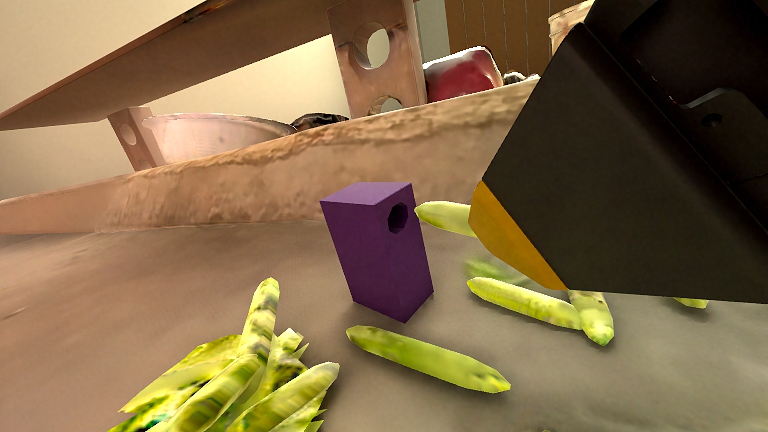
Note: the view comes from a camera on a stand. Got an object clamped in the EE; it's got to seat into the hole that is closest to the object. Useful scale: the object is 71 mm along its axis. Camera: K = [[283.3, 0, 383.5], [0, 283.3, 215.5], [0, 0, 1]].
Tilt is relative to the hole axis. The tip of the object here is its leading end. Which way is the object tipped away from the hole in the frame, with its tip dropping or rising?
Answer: rising
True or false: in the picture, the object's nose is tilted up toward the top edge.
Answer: True
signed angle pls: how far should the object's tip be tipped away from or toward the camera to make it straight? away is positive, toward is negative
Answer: +4°
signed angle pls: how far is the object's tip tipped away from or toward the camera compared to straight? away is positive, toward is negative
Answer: -4°
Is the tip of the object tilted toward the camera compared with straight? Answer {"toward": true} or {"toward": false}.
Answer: {"toward": true}
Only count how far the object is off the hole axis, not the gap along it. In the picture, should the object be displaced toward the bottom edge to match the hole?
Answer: Yes
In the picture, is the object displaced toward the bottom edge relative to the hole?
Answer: No
